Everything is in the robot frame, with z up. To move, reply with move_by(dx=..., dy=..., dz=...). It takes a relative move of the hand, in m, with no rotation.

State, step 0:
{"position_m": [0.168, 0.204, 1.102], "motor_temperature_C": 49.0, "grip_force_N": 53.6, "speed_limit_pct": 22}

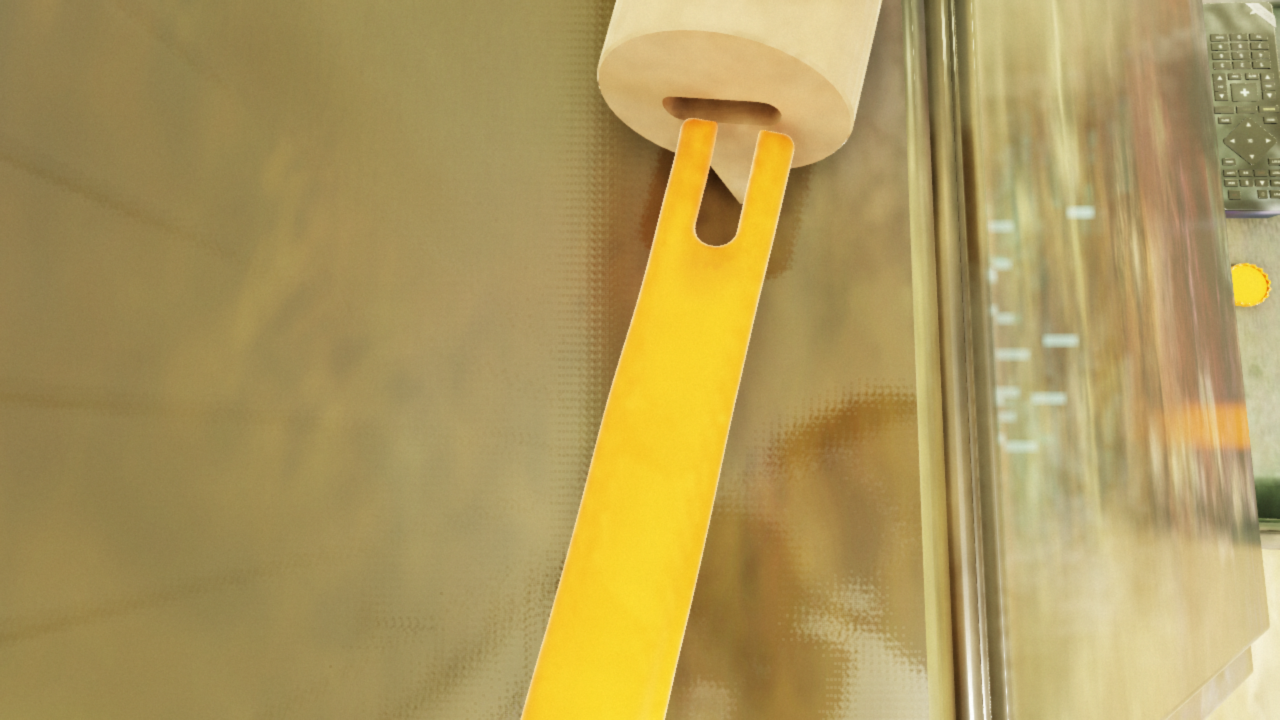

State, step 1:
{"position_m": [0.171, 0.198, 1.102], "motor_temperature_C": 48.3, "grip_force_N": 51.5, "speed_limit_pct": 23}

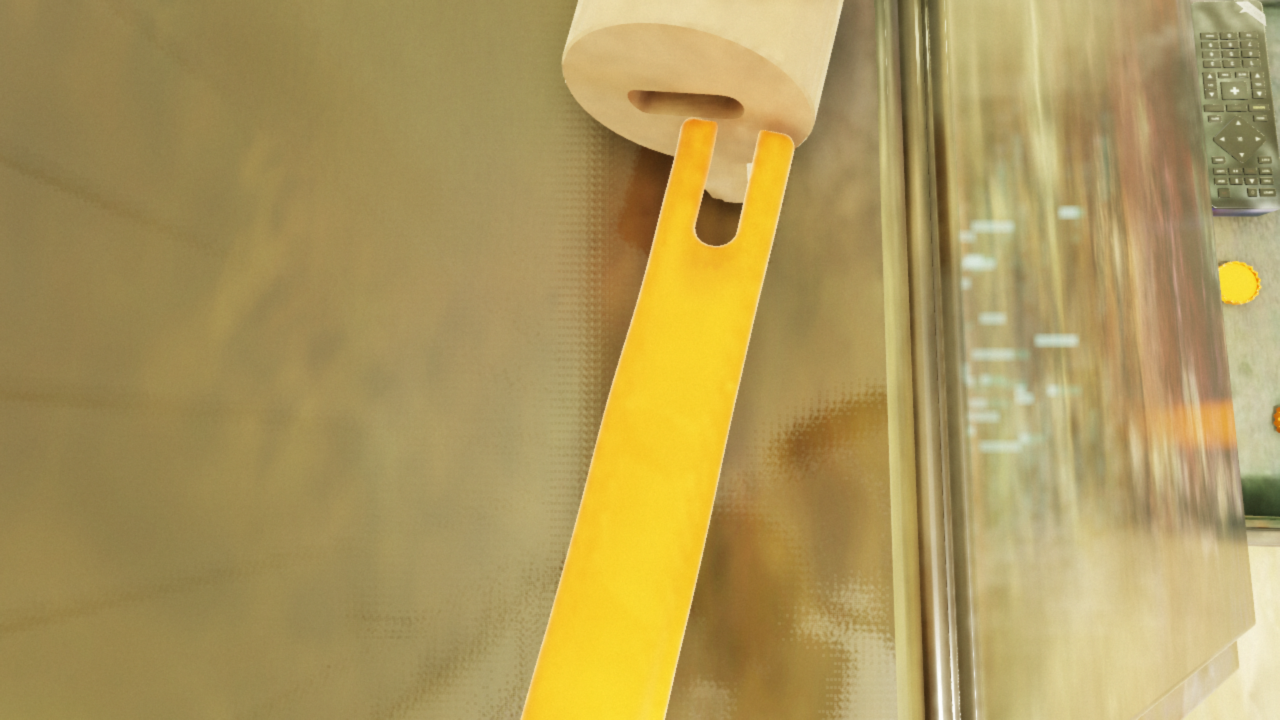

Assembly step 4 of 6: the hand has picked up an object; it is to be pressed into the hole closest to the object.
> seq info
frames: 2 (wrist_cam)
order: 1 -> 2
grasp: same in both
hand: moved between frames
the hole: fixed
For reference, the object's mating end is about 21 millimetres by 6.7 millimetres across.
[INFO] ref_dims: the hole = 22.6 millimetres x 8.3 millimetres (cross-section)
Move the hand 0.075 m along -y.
move_by(dx=0.000, dy=-0.075, dz=0.000)

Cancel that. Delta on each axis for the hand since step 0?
[0.003, -0.006, 0.000]

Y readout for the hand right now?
0.198 m
